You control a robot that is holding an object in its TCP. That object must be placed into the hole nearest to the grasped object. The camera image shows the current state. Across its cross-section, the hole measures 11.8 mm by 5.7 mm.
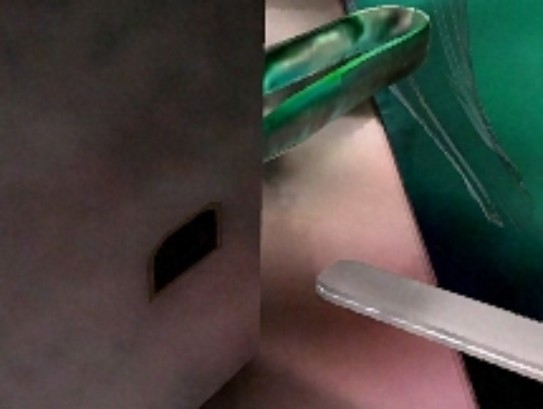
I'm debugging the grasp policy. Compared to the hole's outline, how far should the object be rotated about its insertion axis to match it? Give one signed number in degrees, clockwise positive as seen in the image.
-6°
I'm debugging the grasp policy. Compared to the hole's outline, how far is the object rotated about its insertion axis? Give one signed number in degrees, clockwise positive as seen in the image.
6°
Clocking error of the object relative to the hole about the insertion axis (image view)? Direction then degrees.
CW 6 deg
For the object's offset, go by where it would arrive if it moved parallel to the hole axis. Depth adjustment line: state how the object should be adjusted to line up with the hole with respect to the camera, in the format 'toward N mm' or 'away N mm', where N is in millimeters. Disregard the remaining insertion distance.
toward 10.5 mm
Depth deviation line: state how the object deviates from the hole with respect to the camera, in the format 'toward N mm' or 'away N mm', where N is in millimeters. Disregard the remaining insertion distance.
away 10.5 mm
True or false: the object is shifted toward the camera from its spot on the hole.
False
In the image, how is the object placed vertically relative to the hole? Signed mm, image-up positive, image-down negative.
+2.6 mm
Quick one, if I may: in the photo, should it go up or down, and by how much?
Down, 2.6 mm
